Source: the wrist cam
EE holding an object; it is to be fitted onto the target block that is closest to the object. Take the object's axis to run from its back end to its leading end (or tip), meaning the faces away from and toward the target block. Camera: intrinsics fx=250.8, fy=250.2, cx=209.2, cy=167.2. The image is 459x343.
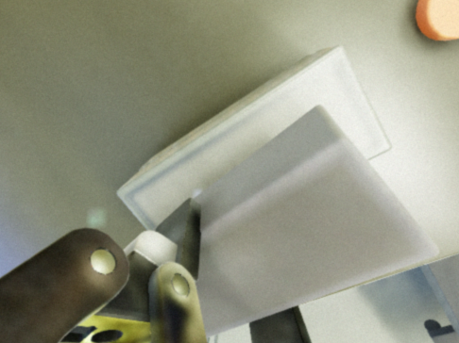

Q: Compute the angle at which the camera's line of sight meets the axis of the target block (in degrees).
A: 22

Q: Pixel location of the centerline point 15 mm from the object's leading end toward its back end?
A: (229, 255)

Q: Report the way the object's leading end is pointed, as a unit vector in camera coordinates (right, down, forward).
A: [0.15, -0.51, 0.85]

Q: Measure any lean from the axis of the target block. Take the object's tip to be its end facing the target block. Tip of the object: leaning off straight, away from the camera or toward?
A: Toward

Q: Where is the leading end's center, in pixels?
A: (231, 229)

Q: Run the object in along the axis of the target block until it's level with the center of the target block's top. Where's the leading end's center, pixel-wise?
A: (233, 217)

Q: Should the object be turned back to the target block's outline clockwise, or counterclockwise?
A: clockwise

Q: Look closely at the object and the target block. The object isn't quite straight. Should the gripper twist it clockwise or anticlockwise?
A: clockwise

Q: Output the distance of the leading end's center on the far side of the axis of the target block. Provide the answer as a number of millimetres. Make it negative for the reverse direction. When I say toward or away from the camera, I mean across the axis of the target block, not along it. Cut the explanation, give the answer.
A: 25

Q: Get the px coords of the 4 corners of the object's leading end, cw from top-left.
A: (119, 253), (319, 101), (396, 195), (185, 299)

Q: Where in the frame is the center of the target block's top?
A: (238, 173)
